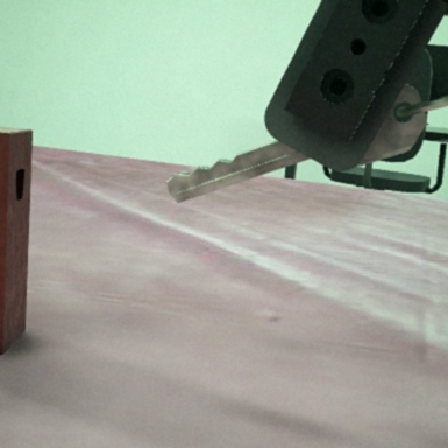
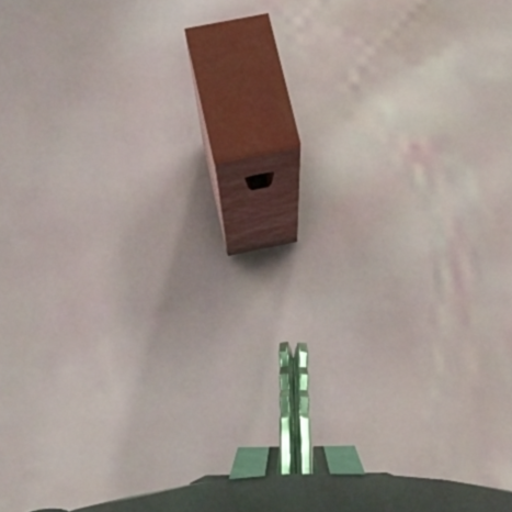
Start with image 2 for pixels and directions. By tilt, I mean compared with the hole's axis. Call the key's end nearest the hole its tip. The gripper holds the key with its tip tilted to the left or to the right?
The tip is tilted to the right.
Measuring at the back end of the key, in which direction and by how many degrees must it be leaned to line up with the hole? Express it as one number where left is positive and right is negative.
-9°
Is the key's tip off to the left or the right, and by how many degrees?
The right, 9°
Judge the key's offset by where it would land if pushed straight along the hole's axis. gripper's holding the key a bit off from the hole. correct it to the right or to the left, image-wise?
to the right
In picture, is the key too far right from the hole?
No
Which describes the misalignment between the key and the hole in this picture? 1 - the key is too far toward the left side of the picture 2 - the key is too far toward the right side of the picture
1
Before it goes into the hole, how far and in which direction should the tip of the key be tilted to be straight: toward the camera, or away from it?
26° toward the camera
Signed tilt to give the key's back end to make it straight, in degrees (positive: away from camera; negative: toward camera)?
+26°
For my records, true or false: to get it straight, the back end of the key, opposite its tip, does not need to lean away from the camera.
False
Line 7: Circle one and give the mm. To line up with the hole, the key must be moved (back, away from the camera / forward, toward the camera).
Back, away from the camera, 2 mm
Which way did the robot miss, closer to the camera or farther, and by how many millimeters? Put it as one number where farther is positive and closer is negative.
-2 mm
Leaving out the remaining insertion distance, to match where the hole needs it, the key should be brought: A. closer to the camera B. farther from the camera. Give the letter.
B
